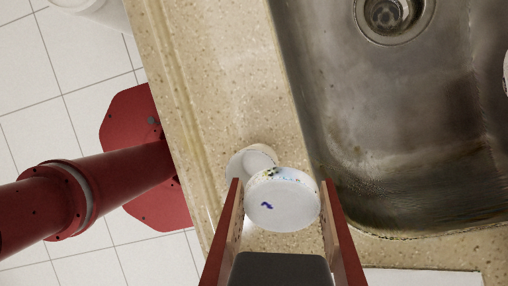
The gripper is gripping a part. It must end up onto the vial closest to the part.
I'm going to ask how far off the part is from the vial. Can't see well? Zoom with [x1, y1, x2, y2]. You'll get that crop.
[190, 96, 380, 286]
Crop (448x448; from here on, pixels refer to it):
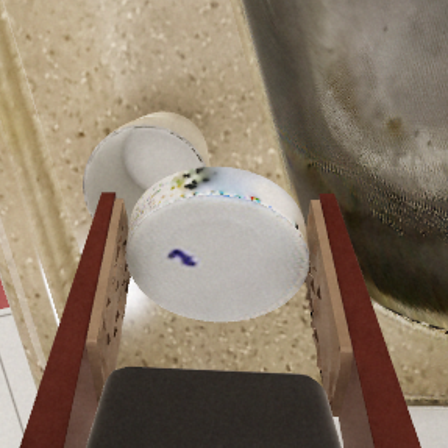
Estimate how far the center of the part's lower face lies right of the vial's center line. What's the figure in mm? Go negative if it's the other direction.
21.6
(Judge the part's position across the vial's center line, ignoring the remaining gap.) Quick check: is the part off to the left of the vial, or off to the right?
It's off to the right.
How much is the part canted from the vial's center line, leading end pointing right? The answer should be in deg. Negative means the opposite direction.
-8
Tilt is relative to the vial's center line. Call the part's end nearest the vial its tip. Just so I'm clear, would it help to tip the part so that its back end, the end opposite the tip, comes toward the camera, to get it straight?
Yes
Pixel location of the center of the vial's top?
(145, 188)
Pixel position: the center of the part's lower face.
(216, 233)
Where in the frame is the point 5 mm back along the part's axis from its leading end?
(216, 249)
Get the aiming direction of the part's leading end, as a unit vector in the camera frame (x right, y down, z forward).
[0.09, -0.54, 0.84]
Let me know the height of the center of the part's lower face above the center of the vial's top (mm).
28.8
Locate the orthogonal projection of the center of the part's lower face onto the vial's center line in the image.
(129, 218)
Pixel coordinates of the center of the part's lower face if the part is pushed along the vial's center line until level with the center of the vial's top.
(217, 201)
